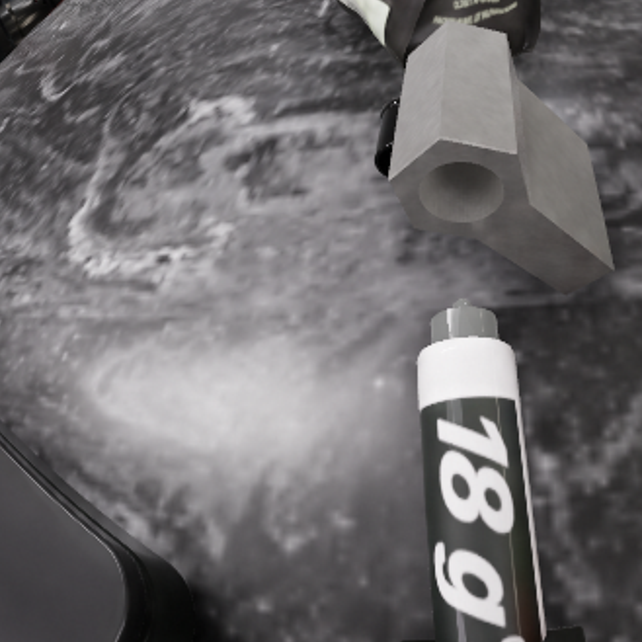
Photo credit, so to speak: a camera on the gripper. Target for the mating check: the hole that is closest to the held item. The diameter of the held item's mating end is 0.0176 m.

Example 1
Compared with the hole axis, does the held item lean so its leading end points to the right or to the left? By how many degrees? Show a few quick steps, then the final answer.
Leading end at (461, 299)
50 mm back along its center line: (484, 572)
If it were straight, that would be at (464, 572)
The difference has a component of 21.2 px to the right
At about 6.43 px/mm, that's 21.2 / 6.43 = 3.3 mm
Its back end leans asin(3.3 / 50) = 4° that way, so its leading end points to the left
Answer: Left, 4°
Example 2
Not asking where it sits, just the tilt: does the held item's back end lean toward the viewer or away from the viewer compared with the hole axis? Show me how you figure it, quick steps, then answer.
If it were straight, the held item would be seen about 56° from end-on
It's seen about 63° from end-on
Its back end leans 63 - 56 = 7° away from the viewer, so its leading end points toward the viewer
Answer: Away
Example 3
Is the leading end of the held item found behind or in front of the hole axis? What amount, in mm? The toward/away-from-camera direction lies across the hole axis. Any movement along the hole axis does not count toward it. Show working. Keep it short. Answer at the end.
Leading end at (461, 299), hole at (461, 193)
Gap along the axis ≈ 26.6 mm
Pushed straight in, it lands at (462, 199)
Its miss has a component of 5.8 px away from the viewer
Scale that way ≈ 3.22 px/mm
Offset = 5.8 / 3.22 = 1.8 mm
Answer: Behind, 1.8 mm
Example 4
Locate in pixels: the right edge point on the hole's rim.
(504, 194)
